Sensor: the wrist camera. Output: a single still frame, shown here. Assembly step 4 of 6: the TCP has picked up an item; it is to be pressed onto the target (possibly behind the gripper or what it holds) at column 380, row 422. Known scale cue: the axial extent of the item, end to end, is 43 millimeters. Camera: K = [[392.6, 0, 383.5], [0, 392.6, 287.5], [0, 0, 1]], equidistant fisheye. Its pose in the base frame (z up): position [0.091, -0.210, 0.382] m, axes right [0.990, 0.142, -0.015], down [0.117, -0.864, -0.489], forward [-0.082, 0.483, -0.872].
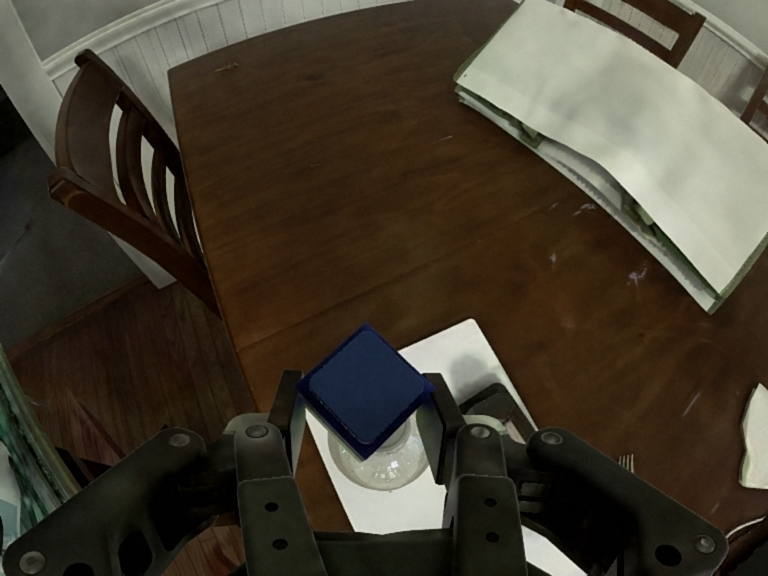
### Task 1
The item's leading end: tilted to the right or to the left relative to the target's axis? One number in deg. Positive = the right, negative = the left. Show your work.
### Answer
Leading end at (360, 408)
30 mm back along its center line: (364, 393)
If it were straight, that would be at (353, 390)
The difference has a component of 10.7 px to the right
At about 3.02 px/mm, that's 10.7 / 3.02 = 3.5 mm
Its back end leans asin(3.5 / 30) = 7° that way, so its leading end points to the left
Final answer: -7
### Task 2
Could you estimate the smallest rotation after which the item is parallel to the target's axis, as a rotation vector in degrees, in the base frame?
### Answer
[-1, -7, 0]
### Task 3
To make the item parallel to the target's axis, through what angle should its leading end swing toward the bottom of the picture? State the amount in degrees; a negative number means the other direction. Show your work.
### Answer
Leading end at (360, 408)
30 mm back along its center line: (364, 393)
If it were straight, that would be at (353, 390)
The difference has a component of 3.2 px toward the bottom of the picture
At about 2.9 px/mm, that's 3.2 / 2.9 = 1.1 mm
Its back end leans asin(1.1 / 30) = 2° that way, so its leading end points toward the top of the picture
Final answer: 2
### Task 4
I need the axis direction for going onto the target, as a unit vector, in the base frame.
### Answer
[0.00, 0.00, -1.00]
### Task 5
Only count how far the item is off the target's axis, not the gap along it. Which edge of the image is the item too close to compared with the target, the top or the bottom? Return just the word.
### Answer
top
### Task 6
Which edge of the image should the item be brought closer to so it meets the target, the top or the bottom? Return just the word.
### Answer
bottom
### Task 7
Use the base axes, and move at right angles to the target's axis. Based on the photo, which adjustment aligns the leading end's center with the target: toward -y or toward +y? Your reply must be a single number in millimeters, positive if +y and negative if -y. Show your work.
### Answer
Move to the right ≈ 7.5 mm, along [0.99, 0.14, 0.00]
Move toward the bottom of the picture ≈ 2.0 mm, along [0.14, -0.99, 0.00]
y: 7.5 × 0.14 + 2.0 × -0.99 = -0.9 mm
Final answer: -0.9
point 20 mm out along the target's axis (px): (378, 414)
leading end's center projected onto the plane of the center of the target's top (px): (363, 418)
